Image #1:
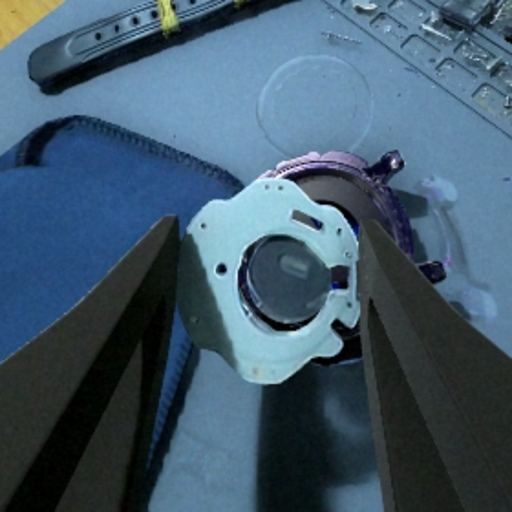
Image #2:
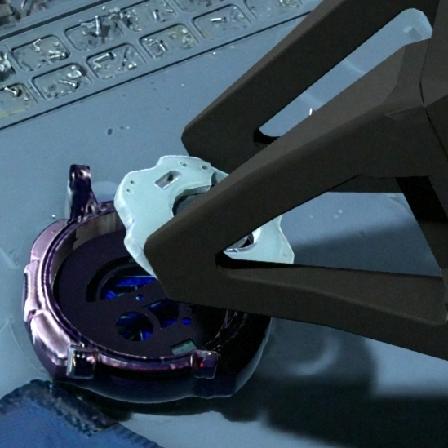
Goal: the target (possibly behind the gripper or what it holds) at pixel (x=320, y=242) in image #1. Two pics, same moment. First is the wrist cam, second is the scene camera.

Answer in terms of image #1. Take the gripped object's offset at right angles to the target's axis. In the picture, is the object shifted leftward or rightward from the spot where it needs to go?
It's shifted leftward.
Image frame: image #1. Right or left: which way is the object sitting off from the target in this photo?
left
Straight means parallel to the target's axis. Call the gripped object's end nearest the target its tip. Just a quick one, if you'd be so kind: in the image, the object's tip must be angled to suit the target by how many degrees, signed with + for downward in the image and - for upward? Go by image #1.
+14.3°
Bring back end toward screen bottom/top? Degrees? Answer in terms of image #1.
Toward screen top, 14.3°
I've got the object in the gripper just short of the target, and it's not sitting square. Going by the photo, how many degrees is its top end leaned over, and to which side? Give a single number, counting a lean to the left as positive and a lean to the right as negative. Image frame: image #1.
-9.3°
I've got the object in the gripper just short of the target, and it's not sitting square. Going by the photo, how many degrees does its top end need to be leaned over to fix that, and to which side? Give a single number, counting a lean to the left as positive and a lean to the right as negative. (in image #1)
9.3°
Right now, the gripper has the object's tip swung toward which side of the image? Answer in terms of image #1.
Left
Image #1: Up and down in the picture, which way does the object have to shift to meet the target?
Up
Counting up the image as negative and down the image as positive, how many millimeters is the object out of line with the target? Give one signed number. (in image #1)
+11 mm
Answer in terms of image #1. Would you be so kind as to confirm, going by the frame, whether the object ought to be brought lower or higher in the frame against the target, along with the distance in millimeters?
Higher, 11 mm
